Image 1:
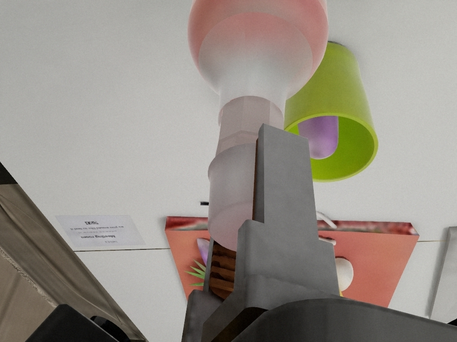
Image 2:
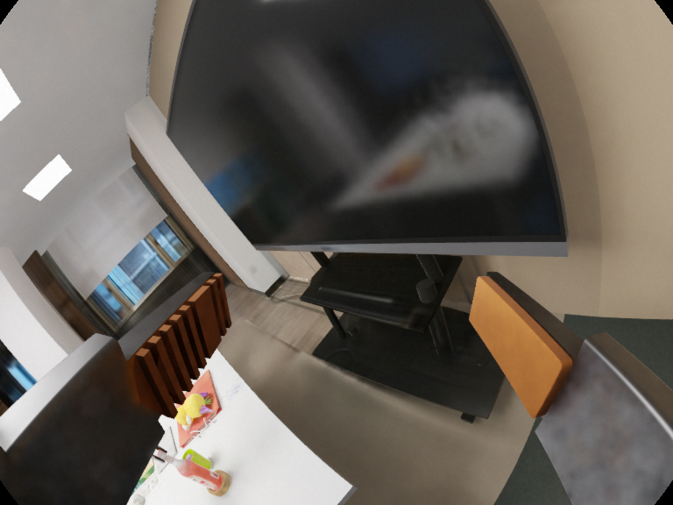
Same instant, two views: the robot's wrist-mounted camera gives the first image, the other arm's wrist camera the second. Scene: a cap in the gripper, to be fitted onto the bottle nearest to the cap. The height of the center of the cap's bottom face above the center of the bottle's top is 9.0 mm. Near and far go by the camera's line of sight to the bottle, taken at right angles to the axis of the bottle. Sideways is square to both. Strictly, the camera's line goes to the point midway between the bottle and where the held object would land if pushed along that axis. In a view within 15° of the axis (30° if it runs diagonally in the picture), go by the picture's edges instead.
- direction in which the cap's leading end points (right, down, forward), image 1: [0.02, -0.76, 0.64]
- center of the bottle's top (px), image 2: (167, 458)
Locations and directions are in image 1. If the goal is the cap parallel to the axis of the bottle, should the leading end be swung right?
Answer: yes
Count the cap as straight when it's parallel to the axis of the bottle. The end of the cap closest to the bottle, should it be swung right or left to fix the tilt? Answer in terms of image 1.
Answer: It should be swung right.
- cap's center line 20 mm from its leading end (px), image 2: (159, 454)
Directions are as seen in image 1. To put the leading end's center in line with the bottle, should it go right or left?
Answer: left
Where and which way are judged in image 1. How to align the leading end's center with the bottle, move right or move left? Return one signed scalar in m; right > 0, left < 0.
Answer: -0.0025
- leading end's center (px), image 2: (164, 457)
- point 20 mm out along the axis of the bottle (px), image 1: (244, 200)
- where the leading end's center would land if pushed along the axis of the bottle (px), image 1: (255, 155)
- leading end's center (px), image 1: (254, 175)
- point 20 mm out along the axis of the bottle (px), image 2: (162, 455)
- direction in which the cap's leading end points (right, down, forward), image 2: [0.60, 0.69, 0.40]
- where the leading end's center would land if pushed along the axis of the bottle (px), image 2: (167, 458)
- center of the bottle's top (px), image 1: (248, 155)
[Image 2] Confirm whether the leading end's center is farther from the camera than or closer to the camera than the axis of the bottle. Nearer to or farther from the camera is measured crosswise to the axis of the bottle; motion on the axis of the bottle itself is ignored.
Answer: farther
